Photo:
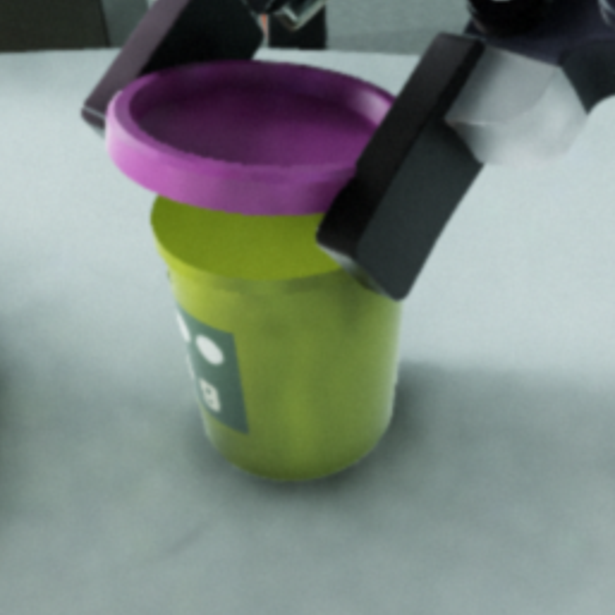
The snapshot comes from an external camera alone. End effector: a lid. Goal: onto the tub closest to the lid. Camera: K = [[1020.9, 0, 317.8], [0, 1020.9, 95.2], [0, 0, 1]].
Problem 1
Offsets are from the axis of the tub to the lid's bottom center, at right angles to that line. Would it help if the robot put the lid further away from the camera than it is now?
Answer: Yes

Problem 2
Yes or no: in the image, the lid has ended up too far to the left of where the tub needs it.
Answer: Yes

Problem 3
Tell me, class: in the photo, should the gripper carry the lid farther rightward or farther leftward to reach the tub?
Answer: It should carry it farther rightward.

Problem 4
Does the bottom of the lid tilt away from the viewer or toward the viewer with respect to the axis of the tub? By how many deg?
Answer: toward, 4°

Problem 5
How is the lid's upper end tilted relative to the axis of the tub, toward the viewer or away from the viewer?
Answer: away

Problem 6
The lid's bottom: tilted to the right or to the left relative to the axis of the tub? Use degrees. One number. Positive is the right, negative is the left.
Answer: -9

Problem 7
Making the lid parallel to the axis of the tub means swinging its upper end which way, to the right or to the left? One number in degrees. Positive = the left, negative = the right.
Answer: 9
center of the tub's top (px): [284, 199]
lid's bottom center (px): [262, 145]
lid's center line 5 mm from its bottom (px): [264, 116]
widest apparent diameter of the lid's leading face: 310 px
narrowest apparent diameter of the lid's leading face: 125 px
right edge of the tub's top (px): [418, 184]
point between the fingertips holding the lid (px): [224, 220]
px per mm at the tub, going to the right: 5.8

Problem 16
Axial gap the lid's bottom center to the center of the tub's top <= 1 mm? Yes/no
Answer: no
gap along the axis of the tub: 13.9 mm
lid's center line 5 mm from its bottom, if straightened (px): [259, 117]
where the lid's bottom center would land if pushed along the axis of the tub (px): [270, 216]
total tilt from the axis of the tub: 10°
